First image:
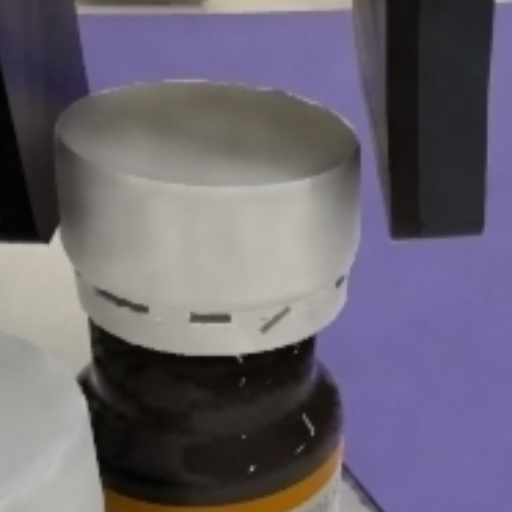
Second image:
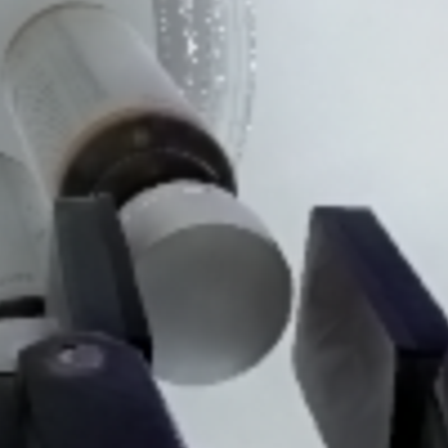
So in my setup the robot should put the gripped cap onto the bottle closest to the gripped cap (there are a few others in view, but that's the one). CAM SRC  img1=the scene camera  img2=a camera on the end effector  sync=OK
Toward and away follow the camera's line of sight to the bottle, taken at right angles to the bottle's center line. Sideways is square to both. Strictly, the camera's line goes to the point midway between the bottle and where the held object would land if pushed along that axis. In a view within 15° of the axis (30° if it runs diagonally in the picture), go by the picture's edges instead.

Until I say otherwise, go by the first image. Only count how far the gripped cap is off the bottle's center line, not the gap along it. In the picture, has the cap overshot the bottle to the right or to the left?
It has overshot to the right.
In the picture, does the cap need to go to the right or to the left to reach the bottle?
It needs to go to the left.
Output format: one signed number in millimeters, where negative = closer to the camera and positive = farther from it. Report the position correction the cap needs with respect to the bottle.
2.0
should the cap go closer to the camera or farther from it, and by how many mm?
farther from the camera, 2.0 mm
